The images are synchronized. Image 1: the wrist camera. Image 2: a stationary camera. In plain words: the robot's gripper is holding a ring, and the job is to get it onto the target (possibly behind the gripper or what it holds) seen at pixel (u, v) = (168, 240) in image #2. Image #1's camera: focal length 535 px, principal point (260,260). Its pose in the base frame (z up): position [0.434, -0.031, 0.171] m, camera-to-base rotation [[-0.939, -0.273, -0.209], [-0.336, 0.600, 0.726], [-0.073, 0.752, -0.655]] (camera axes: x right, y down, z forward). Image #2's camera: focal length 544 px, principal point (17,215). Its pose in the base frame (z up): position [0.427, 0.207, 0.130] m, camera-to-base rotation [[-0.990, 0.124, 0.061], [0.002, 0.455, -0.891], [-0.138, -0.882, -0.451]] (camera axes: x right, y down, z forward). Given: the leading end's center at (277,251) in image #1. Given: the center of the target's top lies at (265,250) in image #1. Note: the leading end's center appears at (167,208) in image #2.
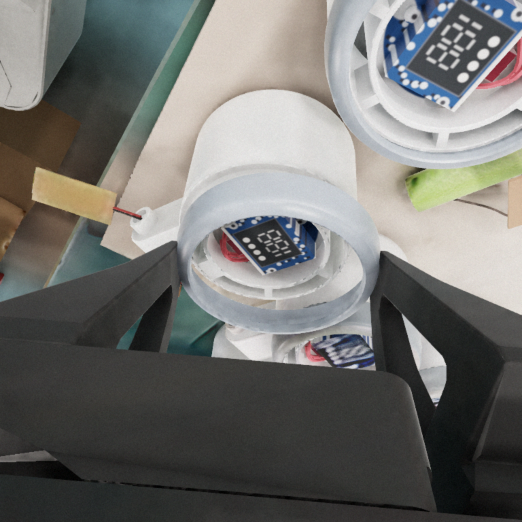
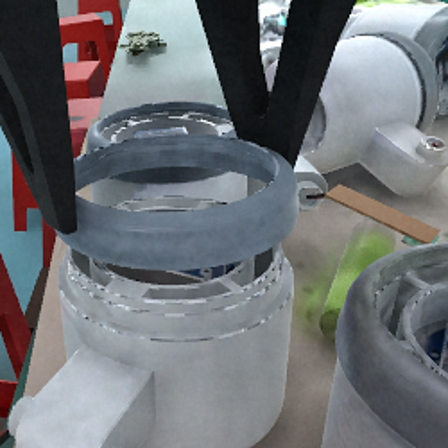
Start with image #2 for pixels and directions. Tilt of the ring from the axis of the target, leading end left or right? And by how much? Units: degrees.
0.8° right
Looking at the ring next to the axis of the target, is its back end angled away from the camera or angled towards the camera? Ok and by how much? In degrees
1.3° away
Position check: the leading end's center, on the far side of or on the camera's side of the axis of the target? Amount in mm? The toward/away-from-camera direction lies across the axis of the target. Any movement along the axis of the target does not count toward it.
7.1 mm to the far side
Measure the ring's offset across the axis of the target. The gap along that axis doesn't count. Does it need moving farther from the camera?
No.
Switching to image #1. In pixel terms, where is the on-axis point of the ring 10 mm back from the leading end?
(275,276)
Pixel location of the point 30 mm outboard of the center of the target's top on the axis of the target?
(258,330)
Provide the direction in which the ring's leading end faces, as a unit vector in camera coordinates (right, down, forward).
[0.07, -0.73, 0.67]
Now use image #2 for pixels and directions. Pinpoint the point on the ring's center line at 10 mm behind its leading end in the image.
(166,172)
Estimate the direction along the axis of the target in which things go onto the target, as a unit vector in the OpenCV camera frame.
[0.14, 0.88, 0.45]
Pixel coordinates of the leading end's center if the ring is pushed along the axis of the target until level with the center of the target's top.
(168,226)
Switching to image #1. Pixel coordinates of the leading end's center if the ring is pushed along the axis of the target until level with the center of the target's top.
(278,238)
